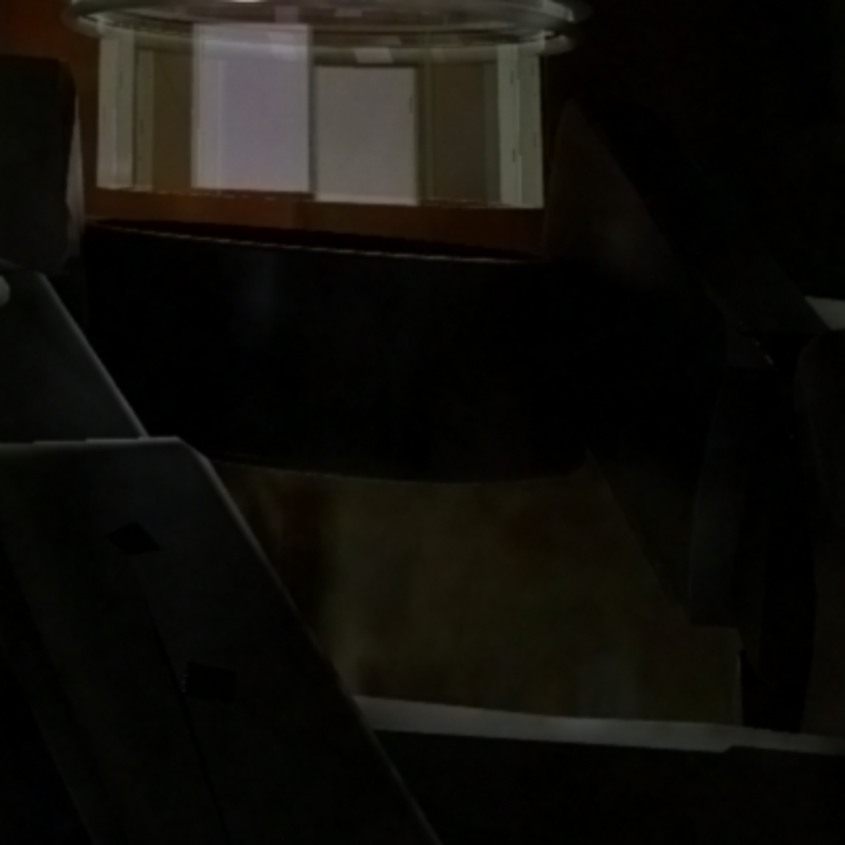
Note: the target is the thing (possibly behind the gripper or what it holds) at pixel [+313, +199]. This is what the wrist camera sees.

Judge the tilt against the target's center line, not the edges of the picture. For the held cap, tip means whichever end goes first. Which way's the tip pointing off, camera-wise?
Toward the camera.
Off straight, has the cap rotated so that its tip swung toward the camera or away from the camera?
Toward the camera
